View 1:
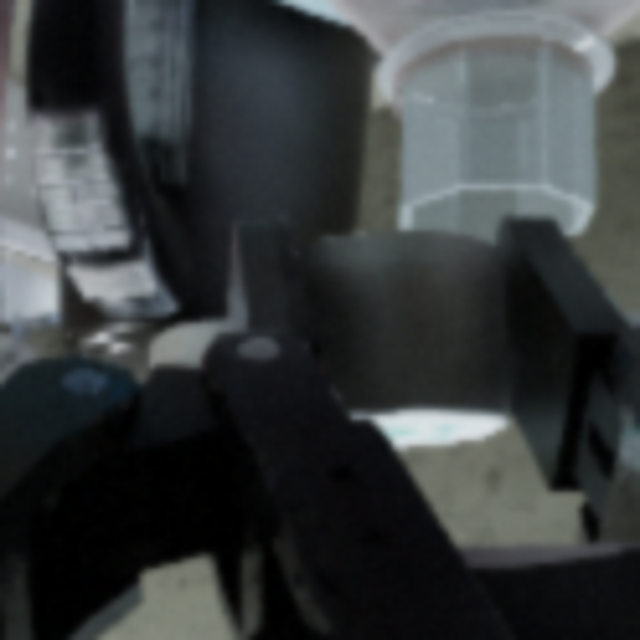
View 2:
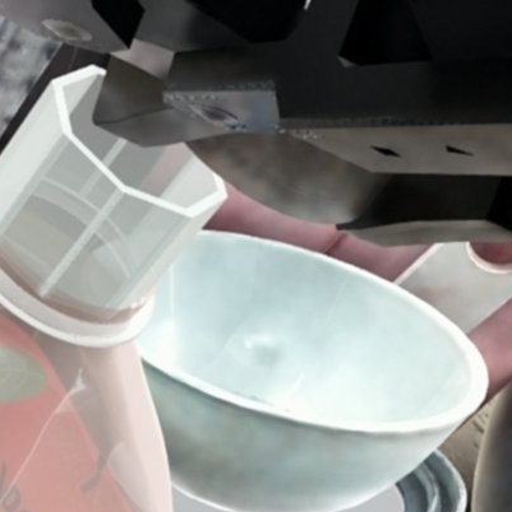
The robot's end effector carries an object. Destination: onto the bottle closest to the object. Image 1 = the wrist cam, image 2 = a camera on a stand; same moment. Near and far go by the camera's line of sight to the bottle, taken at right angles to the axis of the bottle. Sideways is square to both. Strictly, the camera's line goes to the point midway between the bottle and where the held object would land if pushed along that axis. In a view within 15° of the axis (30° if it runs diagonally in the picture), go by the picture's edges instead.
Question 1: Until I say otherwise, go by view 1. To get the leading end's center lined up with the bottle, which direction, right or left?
Right

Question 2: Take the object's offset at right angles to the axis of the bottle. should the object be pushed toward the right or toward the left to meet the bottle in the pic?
toward the right

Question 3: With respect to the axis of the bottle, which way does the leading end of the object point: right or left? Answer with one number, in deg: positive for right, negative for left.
-4.2

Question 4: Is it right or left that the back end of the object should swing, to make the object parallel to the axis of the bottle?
Left

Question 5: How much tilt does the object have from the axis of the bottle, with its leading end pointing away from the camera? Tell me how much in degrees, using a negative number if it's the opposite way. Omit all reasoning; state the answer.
-1.2
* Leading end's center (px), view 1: (383, 266)
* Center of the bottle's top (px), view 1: (493, 219)
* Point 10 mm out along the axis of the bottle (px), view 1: (491, 288)
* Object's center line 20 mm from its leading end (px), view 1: (389, 405)
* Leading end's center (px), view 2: (264, 137)
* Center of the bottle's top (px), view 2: (141, 138)
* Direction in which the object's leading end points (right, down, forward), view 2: [-0.43, 0.62, 0.66]
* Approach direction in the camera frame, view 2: [-0.50, 0.58, 0.64]
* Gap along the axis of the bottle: 7 mm
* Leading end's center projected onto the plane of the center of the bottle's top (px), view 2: (232, 174)
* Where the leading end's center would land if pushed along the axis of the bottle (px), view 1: (385, 219)

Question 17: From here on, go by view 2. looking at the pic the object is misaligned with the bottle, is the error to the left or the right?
to the right

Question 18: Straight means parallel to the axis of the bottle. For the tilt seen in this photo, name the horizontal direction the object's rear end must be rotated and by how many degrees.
Right, 4.1°

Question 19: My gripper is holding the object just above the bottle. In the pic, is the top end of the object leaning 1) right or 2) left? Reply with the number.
2
